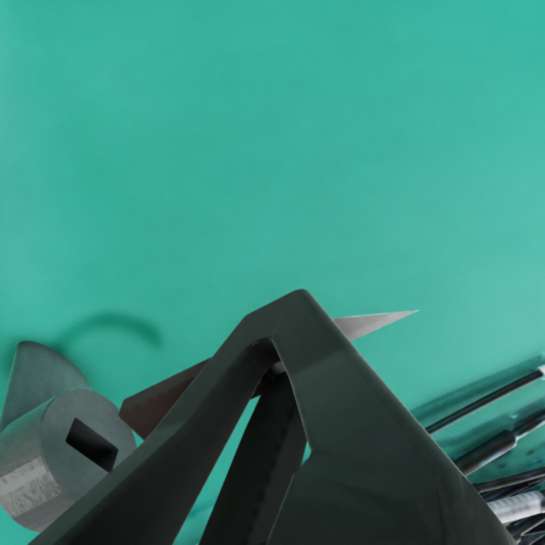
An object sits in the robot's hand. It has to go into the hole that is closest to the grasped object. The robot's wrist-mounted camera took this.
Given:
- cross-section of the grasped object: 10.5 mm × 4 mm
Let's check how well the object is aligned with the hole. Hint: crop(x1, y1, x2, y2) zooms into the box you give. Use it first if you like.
crop(30, 350, 200, 520)
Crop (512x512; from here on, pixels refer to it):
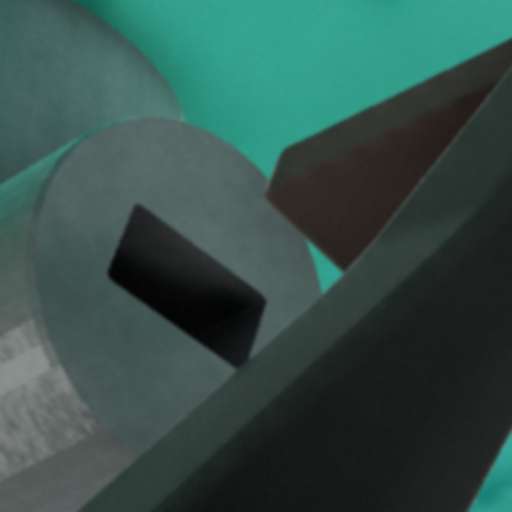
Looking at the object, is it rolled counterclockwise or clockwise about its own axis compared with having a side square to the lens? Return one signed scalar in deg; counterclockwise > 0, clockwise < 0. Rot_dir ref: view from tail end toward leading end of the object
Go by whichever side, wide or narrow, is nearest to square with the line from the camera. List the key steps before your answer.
Across its leading end, its midline runs from [260, 176] to [357, 267]
Square to the camera, that would run from [280, 153] to [339, 292]
So it's rolled about 35° counterclockwise
=> 35
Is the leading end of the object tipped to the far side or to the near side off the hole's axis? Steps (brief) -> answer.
Leading end at [309, 222]
10 mm back along its center line: [419, 171]
If it were straight, that would be at [413, 167]
The difference has a component of 4.5 px to the far side
At about 9.26 px/mm, that's 4.5 / 9.26 = 0.5 mm
Its tail end leans asin(0.5 / 10) = 3° that way, so its leading end points to the near side
=> Near side
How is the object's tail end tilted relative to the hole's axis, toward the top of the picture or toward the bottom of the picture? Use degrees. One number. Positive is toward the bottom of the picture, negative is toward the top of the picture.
2
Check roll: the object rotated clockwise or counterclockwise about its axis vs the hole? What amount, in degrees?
Clockwise, 3 degrees
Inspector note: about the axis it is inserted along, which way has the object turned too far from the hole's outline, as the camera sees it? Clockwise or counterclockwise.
clockwise
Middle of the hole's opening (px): [190, 287]
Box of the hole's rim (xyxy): [105, 201, 267, 374]
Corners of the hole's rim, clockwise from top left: [136, 201], [267, 298], [244, 374], [105, 276]
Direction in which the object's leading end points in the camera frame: [-0.83, 0.43, 0.36]
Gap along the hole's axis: 12.7 mm
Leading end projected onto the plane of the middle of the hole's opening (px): [186, 288]
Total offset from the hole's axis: 0.3 mm
